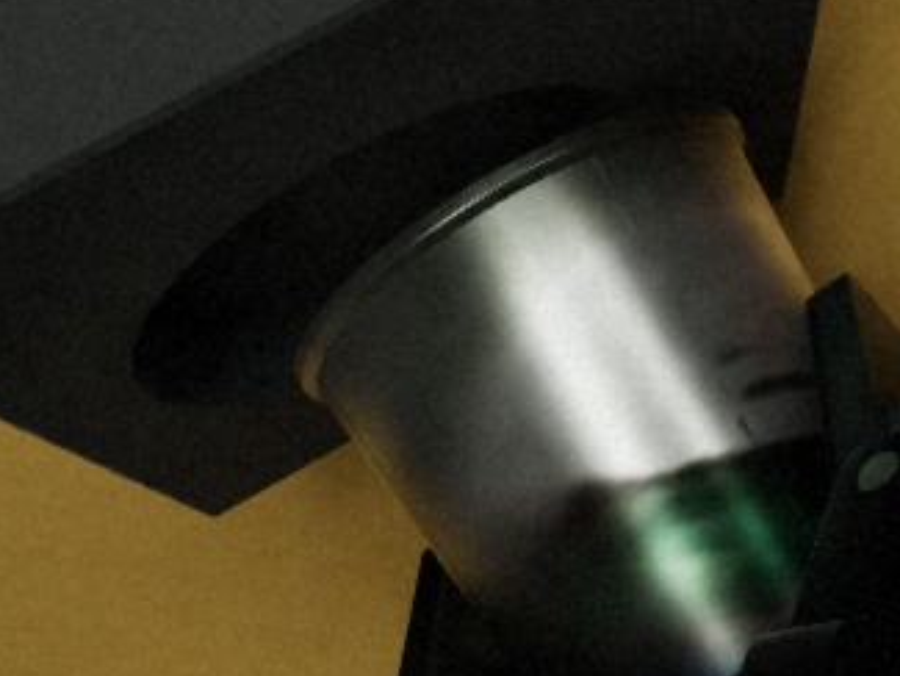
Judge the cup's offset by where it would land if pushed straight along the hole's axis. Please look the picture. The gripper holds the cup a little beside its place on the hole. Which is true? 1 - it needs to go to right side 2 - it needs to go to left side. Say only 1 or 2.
2
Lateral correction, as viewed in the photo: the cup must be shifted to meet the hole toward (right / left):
Left
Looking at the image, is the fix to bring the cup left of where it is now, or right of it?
The fix is to bring it left.
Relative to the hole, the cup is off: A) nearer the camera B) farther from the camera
B
